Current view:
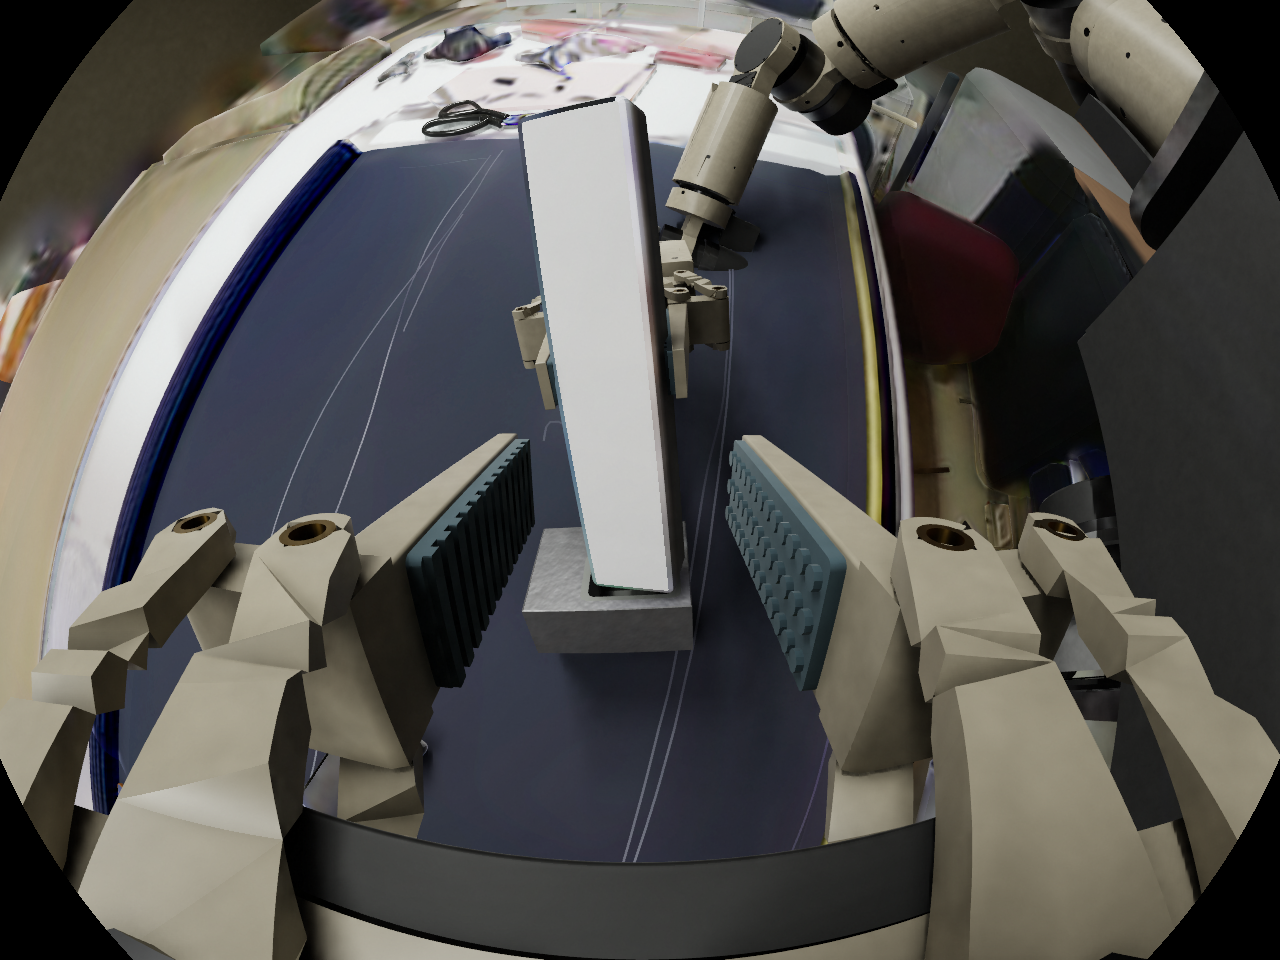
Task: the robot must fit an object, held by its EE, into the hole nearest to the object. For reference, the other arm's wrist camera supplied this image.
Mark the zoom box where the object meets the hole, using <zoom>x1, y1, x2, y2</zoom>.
<zoom>370, 320, 840, 790</zoom>
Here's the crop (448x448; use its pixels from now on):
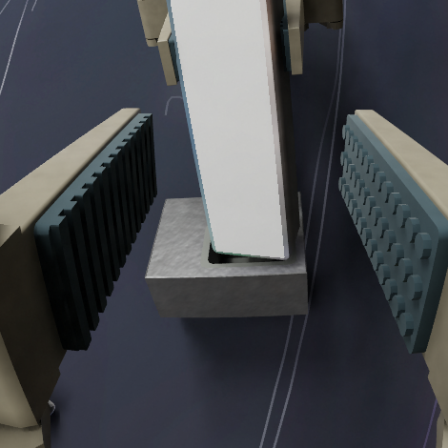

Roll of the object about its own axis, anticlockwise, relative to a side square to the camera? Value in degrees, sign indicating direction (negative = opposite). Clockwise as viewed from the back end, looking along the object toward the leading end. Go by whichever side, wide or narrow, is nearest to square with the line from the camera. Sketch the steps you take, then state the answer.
Across its leading end, its midline runs from (221, 237) to (294, 244)
Square to the camera, that would run from (219, 246) to (294, 236)
So it's rolled about 20° clockwise
Answer: -20

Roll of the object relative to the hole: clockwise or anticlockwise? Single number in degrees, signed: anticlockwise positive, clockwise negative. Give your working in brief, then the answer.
Across its leading end, its midline runs from (221, 237) to (294, 244)
Matched to the hole, that would run from (220, 243) to (295, 239)
So it's rolled about 13° clockwise
Answer: -13

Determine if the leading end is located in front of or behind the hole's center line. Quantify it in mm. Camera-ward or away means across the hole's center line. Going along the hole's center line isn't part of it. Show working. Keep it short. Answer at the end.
Leading end at (257, 241), hole at (248, 242)
Gap along the axis ≈ 4.2 mm
Pushed straight in, it lands at (258, 247)
Its miss has a component of 5.3 px toward the viewer
Scale that way ≈ 1.33 px/mm
Offset = 5.3 / 1.33 = 4.0 mm
Answer: In front, 4.0 mm

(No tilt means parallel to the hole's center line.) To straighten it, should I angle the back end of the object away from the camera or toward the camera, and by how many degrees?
Toward the camera, 5 degrees

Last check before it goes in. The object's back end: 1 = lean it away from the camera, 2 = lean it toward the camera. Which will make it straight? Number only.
2

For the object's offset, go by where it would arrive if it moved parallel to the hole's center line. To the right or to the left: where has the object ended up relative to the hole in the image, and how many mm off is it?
To the right, 4.6 mm

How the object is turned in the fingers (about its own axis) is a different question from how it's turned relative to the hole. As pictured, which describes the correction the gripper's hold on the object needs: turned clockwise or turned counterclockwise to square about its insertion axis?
It needs to be turned counterclockwise.

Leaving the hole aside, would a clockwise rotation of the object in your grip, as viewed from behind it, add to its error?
Yes
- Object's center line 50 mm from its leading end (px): (246, 158)
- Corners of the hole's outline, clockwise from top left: (212, 226), (287, 222), (289, 260), (207, 264)
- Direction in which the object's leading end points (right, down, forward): [0.10, 0.87, 0.48]
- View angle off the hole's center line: 45°
